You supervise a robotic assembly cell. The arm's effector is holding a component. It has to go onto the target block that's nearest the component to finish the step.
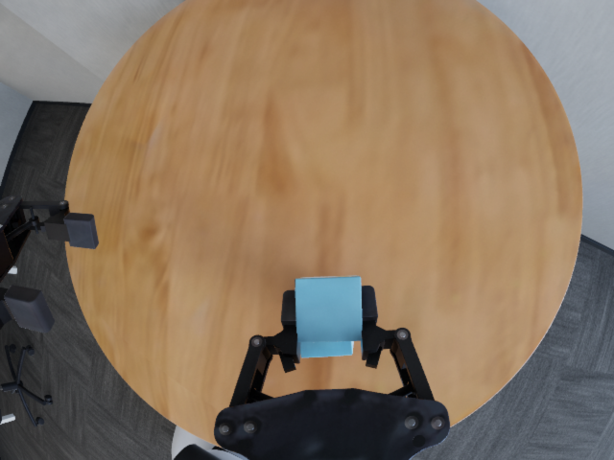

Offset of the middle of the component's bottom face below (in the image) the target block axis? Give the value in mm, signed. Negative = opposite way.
-17.3
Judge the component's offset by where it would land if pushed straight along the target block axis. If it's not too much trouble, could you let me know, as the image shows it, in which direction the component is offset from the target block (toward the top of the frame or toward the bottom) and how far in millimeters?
Toward the top of the frame, 17.3 mm
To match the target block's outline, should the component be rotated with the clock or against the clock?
against
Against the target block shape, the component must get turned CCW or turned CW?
CCW
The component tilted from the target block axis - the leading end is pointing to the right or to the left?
Left
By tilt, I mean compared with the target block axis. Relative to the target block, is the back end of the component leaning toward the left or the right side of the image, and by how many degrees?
Toward the right side, 4 degrees
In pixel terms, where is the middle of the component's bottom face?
[330, 303]
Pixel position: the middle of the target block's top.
[324, 332]
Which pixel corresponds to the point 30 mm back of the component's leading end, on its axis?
[328, 310]
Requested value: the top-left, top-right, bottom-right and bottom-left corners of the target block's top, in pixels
[295, 308], [348, 303], [352, 355], [300, 358]
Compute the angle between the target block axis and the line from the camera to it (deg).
13°
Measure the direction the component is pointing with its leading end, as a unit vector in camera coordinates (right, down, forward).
[0.10, 0.14, 0.99]
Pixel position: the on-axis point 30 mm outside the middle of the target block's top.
[316, 344]
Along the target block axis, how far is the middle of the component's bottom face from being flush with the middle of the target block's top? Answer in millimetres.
Can't tell exactly when looking along the axis: probably 0 to 17 mm. A look from the side would help.
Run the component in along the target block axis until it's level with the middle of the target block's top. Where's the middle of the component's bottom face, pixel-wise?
[330, 302]
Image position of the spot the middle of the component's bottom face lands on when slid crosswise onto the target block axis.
[323, 333]
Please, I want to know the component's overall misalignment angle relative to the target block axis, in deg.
4°
